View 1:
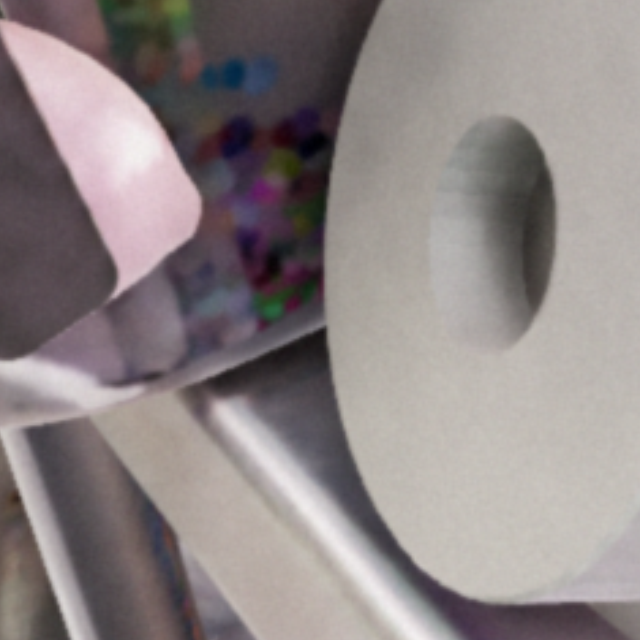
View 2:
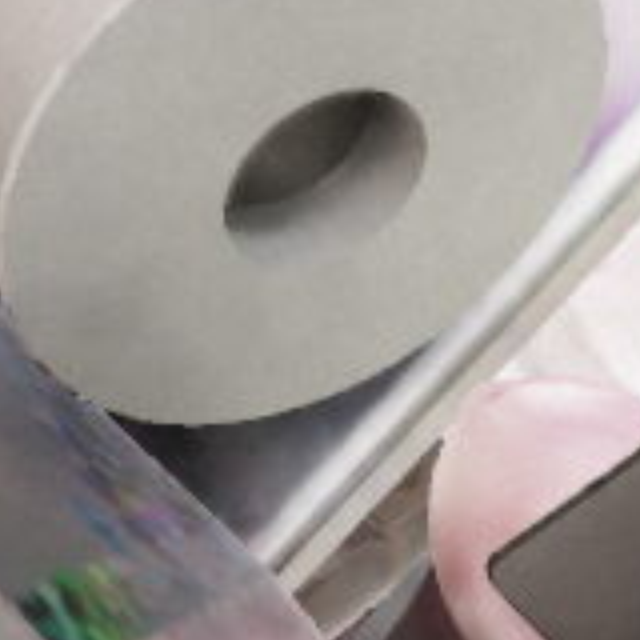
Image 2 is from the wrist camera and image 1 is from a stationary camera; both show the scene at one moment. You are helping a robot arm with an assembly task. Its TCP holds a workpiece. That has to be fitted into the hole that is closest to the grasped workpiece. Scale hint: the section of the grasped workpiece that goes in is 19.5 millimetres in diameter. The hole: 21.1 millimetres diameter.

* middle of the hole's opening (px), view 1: [489, 236]
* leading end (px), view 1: [193, 215]
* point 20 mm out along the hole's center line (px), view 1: [283, 221]
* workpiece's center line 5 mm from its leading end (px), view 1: [138, 204]
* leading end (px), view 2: [482, 395]
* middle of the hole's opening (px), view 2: [327, 183]
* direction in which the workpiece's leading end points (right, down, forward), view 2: [-0.50, -0.55, 0.67]
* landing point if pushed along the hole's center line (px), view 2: [326, 186]
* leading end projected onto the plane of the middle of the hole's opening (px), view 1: [487, 236]
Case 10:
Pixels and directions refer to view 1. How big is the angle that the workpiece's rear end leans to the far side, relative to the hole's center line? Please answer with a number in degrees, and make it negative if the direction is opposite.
-3
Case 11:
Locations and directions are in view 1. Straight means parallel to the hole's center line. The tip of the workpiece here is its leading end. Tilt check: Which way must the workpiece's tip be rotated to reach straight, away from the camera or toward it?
The tip must be rotated 3° toward the camera.
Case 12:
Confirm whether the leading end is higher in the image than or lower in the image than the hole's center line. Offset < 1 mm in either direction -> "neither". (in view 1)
neither
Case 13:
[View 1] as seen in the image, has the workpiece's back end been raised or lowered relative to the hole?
it's been raised.
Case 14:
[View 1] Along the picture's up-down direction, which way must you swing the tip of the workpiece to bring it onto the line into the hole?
Upward
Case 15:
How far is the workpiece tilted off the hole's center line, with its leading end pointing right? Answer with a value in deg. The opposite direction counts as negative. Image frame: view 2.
2
